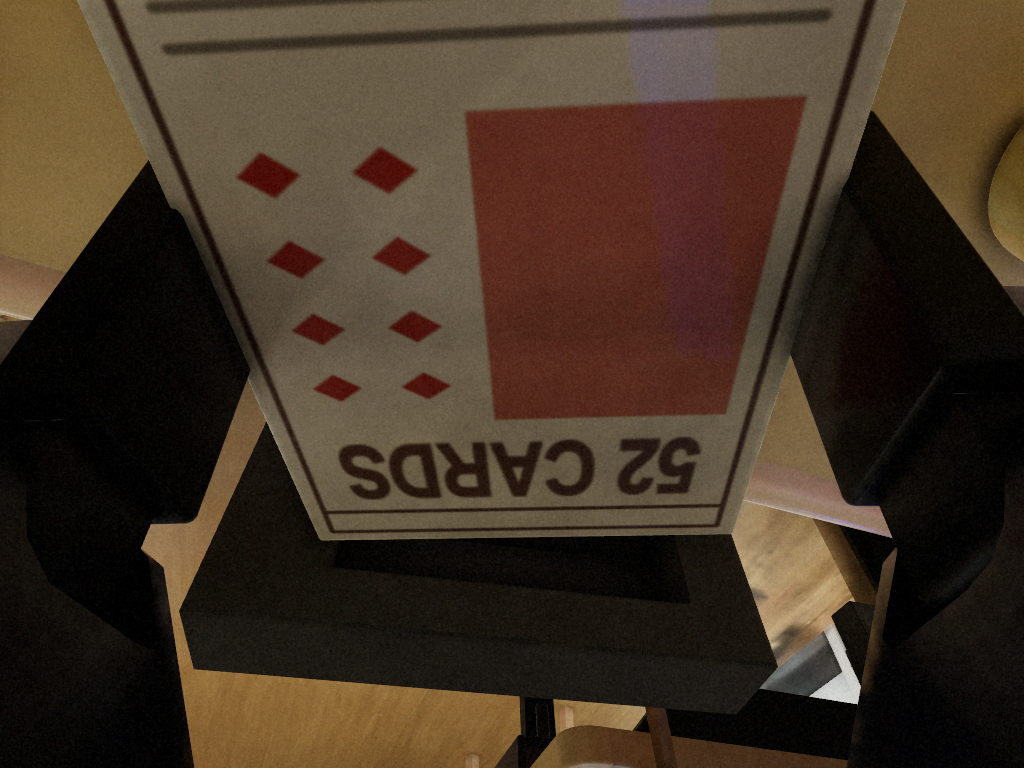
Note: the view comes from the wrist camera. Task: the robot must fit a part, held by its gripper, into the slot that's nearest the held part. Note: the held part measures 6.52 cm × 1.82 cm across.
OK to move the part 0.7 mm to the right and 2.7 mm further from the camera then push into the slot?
Not yet. Swing the part's back end 12 degrees to the right and 7 degrees further from the camera, pivoting on its leading end. Then make that move, and push it straight in.

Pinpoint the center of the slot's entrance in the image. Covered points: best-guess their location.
(513, 542)

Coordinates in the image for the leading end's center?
(523, 493)

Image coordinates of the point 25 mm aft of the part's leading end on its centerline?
(516, 382)

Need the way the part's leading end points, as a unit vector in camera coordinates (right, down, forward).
[0.05, 0.74, 0.67]

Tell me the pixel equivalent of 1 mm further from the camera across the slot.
4.3

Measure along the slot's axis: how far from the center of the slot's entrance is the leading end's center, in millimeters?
16.2 mm

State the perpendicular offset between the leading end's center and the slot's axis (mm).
2.8
